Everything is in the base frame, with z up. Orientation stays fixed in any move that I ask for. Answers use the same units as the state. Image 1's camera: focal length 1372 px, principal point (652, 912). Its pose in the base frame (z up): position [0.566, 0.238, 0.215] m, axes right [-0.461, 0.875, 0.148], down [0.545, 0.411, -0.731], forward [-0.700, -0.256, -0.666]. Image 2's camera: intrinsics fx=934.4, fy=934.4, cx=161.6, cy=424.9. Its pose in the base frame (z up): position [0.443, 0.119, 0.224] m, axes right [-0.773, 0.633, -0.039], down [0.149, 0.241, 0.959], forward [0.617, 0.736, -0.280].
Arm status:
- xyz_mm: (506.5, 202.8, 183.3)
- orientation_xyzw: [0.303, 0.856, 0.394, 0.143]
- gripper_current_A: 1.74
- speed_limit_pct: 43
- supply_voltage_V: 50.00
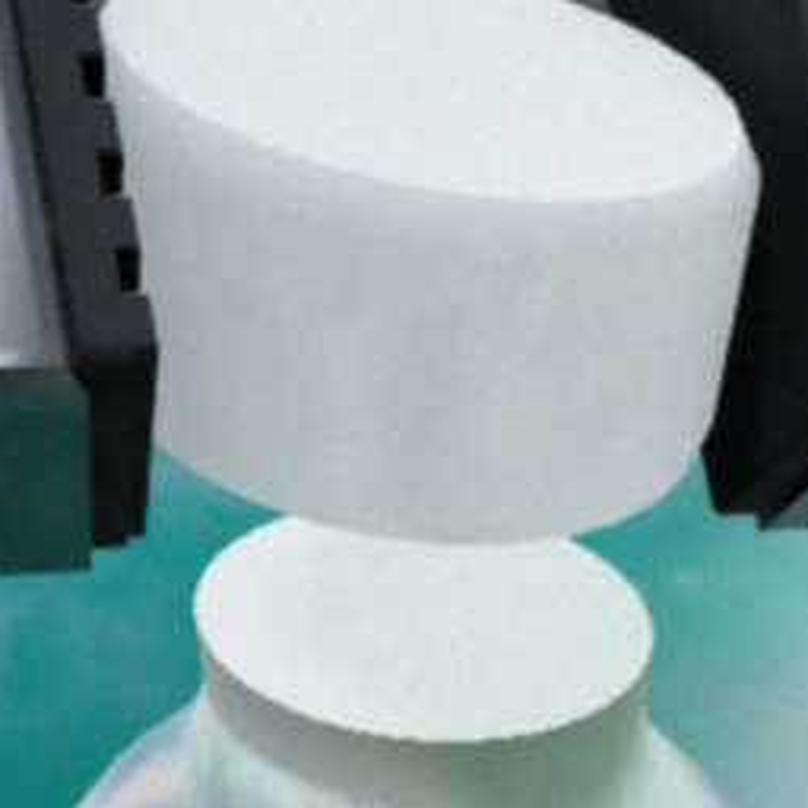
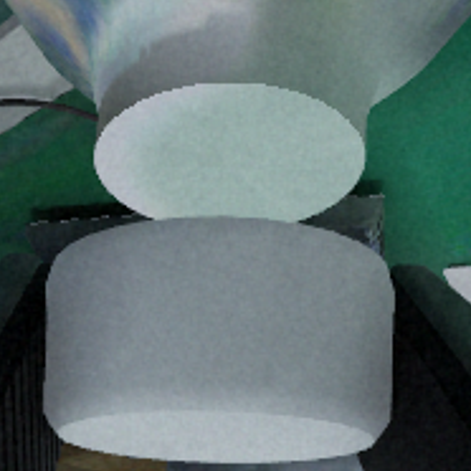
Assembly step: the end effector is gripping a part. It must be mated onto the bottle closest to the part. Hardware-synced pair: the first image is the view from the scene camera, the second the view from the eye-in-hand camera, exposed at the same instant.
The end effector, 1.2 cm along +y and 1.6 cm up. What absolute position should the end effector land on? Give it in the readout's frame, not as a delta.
(506.5, 214.8, 199.3)
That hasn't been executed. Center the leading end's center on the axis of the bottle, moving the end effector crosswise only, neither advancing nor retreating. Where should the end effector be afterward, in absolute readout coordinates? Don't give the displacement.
(507.1, 204.9, 183.3)
